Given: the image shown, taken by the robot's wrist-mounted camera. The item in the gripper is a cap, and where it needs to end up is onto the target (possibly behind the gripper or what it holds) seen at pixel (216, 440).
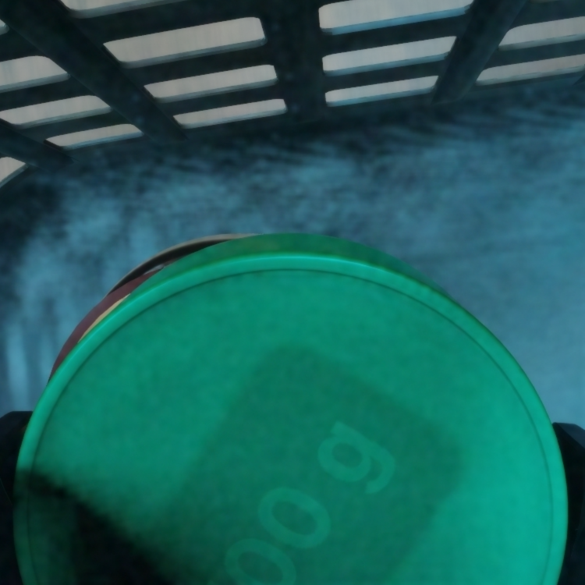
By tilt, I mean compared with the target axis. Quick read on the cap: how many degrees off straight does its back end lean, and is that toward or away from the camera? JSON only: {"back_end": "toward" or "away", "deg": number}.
{"back_end": "away", "deg": 3}

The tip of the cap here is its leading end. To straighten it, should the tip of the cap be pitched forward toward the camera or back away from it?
The tip should be pitched back away from the camera.

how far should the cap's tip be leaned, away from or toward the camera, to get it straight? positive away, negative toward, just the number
+3°

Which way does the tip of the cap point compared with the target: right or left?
Left

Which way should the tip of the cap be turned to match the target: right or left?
Right

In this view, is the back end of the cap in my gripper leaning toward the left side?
No

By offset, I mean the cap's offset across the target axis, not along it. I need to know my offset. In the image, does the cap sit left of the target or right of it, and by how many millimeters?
Right of it, 11.7 mm

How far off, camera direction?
4.4 mm too close to the camera.
